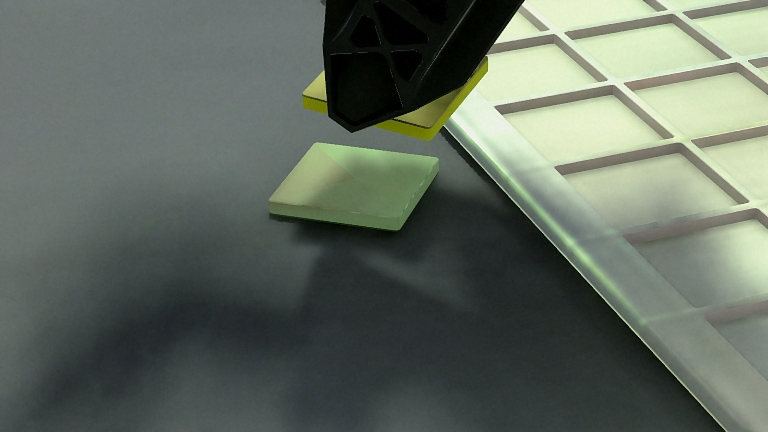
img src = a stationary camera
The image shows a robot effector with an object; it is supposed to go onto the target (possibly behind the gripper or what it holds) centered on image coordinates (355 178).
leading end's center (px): [396, 88]
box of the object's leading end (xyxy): [301, 39, 489, 142]
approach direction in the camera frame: [0.03, 0.88, 0.48]
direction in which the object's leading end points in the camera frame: [0.02, 0.80, 0.60]
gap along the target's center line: 20.8 mm
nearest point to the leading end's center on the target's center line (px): [351, 81]
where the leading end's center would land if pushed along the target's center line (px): [398, 186]
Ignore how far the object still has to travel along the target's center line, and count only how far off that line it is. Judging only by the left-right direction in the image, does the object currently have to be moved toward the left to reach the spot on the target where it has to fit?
Yes
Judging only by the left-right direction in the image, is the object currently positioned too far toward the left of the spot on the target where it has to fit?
No
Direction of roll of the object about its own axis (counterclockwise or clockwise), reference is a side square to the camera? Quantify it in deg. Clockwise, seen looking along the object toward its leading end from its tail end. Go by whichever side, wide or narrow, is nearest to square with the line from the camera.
27° clockwise
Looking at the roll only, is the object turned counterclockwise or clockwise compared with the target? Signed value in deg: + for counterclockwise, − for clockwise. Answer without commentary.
-8
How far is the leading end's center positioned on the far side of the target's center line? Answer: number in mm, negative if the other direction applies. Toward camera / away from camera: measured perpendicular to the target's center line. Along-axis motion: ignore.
-3.9
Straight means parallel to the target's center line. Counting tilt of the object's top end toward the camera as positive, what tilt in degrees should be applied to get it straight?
-9°
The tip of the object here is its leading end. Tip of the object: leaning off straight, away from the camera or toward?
Away
